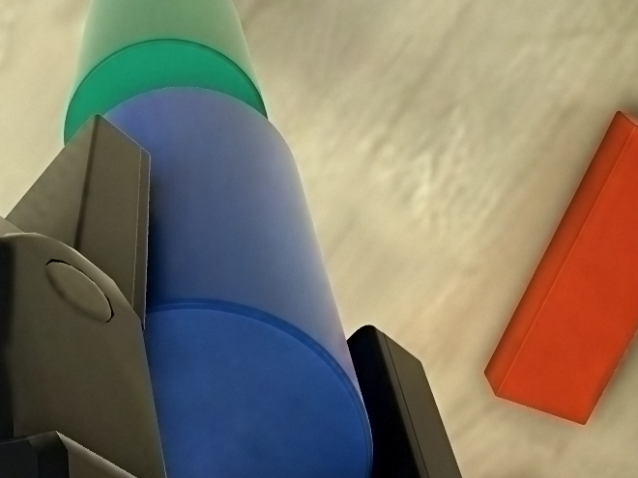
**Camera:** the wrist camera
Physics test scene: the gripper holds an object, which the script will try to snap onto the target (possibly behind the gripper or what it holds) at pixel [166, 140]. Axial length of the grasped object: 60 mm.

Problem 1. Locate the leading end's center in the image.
(182, 198)

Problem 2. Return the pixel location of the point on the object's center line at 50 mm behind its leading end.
(189, 404)

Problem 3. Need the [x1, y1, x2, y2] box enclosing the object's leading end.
[64, 85, 300, 304]

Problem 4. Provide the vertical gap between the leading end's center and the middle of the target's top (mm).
23.9 mm

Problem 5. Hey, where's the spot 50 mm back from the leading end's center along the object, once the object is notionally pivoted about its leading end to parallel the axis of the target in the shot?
(195, 405)

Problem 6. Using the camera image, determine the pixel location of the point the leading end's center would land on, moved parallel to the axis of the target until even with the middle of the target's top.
(178, 137)

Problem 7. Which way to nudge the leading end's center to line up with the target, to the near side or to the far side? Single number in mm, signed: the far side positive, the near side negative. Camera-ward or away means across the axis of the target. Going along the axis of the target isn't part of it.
0.4

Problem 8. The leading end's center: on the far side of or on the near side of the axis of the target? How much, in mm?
Near side, 0.4 mm

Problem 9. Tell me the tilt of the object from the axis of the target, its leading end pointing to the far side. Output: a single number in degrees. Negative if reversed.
0

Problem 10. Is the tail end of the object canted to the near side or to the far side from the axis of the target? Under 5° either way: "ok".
ok

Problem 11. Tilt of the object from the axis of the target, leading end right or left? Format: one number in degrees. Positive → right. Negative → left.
1
